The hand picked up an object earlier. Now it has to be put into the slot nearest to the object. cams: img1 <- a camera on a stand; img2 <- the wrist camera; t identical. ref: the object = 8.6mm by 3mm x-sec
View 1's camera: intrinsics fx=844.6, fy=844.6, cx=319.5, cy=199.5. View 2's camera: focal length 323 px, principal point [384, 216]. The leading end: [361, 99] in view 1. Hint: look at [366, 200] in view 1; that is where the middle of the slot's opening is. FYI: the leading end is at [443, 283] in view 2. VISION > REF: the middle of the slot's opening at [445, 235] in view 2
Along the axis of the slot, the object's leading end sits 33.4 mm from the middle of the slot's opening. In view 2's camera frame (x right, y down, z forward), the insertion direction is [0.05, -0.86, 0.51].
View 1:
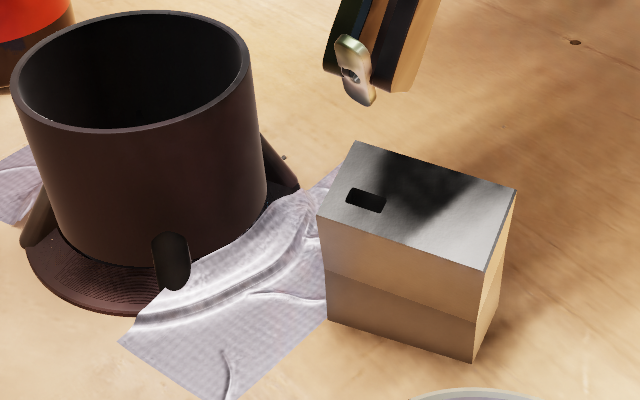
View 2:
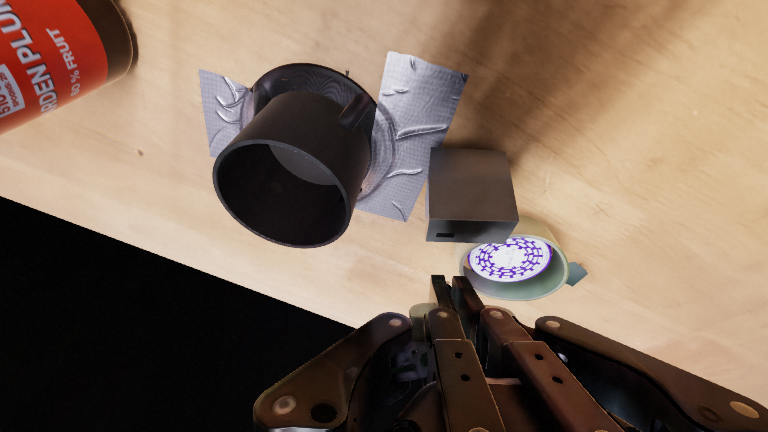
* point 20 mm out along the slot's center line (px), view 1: [363, 159]
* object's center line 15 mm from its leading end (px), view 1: [355, 69]
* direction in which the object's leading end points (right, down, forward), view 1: [0.14, 0.36, 0.92]
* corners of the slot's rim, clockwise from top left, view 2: [436, 232], [455, 233], [454, 237], [435, 237]
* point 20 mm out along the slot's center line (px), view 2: [447, 266]
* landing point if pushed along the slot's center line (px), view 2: [441, 228]
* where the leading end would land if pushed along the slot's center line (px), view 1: [366, 173]

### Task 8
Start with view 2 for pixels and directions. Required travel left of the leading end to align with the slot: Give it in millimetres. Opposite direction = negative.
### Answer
-2.2

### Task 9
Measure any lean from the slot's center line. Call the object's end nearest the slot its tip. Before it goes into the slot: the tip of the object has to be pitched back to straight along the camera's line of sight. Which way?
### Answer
Away from the lens

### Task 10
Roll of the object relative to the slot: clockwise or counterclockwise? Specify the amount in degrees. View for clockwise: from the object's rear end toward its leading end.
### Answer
14 deg clockwise

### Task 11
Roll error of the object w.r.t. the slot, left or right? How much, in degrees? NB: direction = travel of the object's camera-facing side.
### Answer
14 deg right

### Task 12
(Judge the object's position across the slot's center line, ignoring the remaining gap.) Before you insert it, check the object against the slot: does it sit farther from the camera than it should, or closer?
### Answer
Closer

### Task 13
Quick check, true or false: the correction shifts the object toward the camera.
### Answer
False

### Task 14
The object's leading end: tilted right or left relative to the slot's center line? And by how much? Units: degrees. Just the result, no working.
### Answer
0 deg

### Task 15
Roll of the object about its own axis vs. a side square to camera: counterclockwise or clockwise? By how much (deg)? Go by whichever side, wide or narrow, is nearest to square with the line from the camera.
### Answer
Hard to tell from this view: somewhere between 41 deg clockwise and 12 deg clockwise. I'd look again from closer, or from another side.

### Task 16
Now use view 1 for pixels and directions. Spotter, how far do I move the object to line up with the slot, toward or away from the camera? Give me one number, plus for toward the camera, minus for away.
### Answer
+9.2 mm

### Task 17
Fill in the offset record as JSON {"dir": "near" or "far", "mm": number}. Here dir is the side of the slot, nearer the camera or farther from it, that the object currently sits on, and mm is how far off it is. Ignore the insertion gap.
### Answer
{"dir": "far", "mm": 9.2}
